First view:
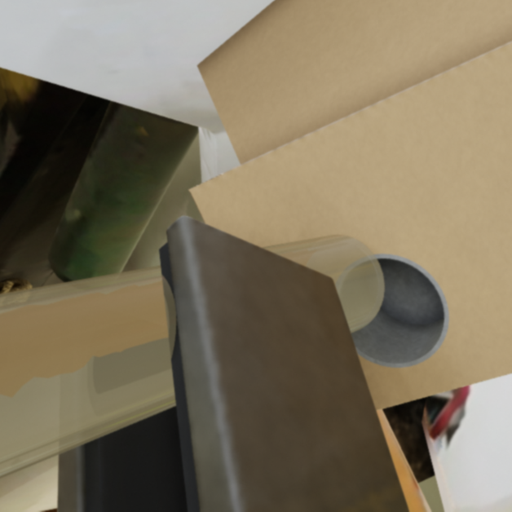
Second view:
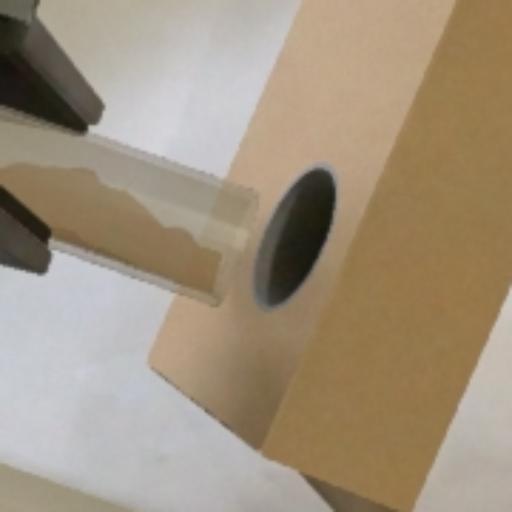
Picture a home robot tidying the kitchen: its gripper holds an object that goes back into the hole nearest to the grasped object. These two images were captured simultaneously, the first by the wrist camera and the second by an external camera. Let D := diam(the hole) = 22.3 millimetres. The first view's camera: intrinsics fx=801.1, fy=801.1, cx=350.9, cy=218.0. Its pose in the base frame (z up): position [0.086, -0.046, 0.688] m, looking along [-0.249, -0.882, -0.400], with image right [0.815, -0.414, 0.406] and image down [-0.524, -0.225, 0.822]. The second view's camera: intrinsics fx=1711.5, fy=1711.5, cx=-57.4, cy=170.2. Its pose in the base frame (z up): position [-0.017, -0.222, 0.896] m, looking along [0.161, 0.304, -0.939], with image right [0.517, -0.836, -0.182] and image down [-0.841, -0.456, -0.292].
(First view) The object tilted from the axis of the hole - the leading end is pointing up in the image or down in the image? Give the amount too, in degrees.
Down, 11 degrees

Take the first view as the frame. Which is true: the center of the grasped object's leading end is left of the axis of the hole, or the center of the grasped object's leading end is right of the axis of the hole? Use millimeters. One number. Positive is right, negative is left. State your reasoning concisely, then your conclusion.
Leading end at (340, 283), hole at (388, 311)
Gap along the axis ≈ 3.7 mm
Pushed straight in, it lands at (346, 277)
Its miss has a component of 42.6 px left
Scale that way ≈ 4.84 px/mm
Offset = 42.6 / 4.84 = 8.8 mm
=> -8.8

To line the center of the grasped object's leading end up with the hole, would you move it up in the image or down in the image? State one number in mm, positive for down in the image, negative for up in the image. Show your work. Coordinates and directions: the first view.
Leading end at (340, 283), hole at (388, 311)
Gap along the axis ≈ 3.7 mm
Pushed straight in, it lands at (346, 277)
Its miss has a component of 29.3 px up in the image
Scale that way ≈ 4.67 px/mm
Offset = 29.3 / 4.67 = 6.3 mm
=> 6.3

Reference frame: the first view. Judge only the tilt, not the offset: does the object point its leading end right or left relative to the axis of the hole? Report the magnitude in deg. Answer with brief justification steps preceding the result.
Leading end at (340, 283)
50 mm back along its center line: (169, 333)
If it were straight, that would be at (219, 410)
The difference has a component of 53.0 px left
At about 6.46 px/mm, that's 53.0 / 6.46 = 8.2 mm
Its rear end leans asin(8.2 / 50) = 9° that way, so its leading end points right
=> Right, 9 degrees
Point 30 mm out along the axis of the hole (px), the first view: (337, 381)
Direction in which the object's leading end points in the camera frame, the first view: [0.47, -0.07, 0.88]
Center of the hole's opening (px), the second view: (294, 236)
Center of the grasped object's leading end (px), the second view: (237, 249)
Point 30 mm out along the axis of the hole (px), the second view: (117, 161)
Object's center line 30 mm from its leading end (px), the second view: (55, 184)
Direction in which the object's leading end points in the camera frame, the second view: [0.94, 0.33, -0.05]
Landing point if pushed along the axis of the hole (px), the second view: (258, 258)

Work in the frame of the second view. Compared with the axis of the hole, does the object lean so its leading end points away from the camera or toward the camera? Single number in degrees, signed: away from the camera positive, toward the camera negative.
-14

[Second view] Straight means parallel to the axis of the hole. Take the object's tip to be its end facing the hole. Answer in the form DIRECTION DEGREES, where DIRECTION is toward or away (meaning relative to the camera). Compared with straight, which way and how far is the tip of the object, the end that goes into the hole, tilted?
toward 14
